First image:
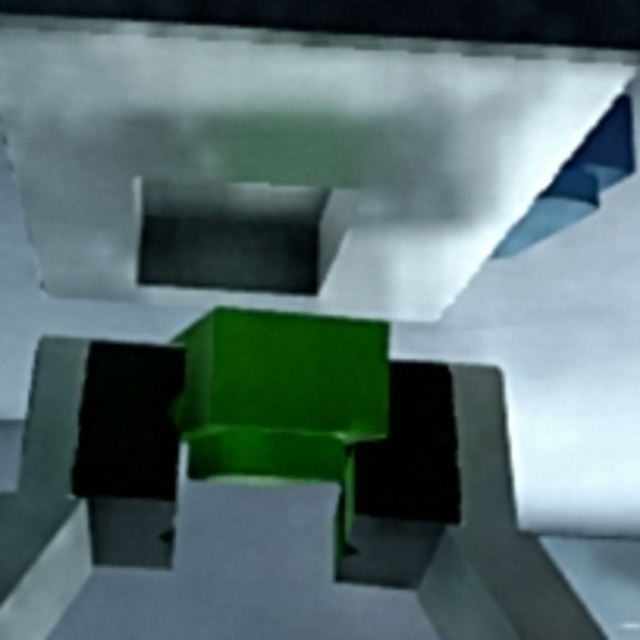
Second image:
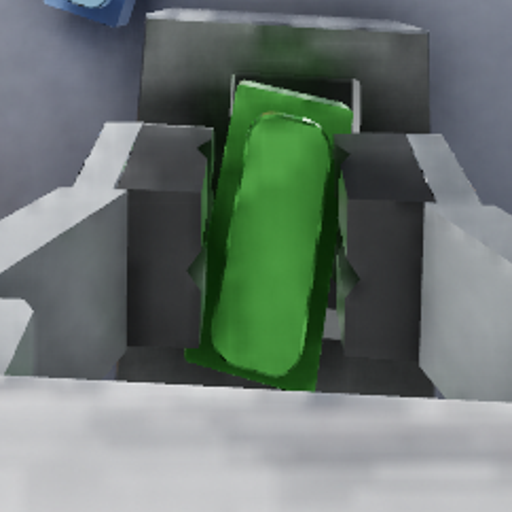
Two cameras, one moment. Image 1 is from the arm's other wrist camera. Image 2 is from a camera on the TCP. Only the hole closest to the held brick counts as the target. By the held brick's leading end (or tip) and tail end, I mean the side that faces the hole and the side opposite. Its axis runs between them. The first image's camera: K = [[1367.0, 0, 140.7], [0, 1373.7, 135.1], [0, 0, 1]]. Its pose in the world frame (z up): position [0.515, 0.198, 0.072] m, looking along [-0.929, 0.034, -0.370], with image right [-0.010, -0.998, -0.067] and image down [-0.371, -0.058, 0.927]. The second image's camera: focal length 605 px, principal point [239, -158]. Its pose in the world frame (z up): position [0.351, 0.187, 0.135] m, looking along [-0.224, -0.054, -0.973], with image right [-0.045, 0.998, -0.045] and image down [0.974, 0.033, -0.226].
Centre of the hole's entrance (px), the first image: [236, 244]
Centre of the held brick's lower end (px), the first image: [264, 334]
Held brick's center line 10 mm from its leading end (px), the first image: [260, 437]
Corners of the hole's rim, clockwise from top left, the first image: [133, 175], [365, 190], [317, 297], [135, 285]
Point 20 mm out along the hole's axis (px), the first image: [228, 445]
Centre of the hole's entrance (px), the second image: [292, 199]
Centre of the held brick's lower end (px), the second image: [272, 209]
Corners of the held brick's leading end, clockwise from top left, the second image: [240, 79], [346, 103], [309, 358], [191, 326]
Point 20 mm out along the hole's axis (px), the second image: [298, 256]
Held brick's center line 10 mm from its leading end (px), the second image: [273, 228]
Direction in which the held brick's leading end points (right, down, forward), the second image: [0.04, 0.33, 0.94]
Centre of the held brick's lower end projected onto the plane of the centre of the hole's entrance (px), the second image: [271, 189]
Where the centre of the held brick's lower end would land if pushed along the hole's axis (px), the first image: [267, 249]
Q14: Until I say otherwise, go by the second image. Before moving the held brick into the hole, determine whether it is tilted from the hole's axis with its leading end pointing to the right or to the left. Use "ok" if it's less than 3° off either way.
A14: ok
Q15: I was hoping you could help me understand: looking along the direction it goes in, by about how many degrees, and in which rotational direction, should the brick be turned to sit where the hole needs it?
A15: 9° counterclockwise
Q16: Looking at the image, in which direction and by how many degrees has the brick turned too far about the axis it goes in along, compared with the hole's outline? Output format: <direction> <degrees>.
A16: clockwise 9
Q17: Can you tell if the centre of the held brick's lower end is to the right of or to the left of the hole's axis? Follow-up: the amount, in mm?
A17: 3.0 mm left
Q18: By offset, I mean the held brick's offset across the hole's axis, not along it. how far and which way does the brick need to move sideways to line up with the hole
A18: 3.0 mm right
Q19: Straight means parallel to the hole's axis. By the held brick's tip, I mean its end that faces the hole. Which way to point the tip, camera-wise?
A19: Toward the camera.
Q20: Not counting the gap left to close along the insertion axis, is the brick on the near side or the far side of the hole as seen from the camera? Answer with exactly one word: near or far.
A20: near
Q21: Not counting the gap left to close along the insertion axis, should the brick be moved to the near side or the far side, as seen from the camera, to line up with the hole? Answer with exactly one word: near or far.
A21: far
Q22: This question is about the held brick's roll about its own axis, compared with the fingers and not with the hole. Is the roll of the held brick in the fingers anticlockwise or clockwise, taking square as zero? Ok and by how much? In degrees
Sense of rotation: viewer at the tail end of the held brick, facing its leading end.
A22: 10° clockwise
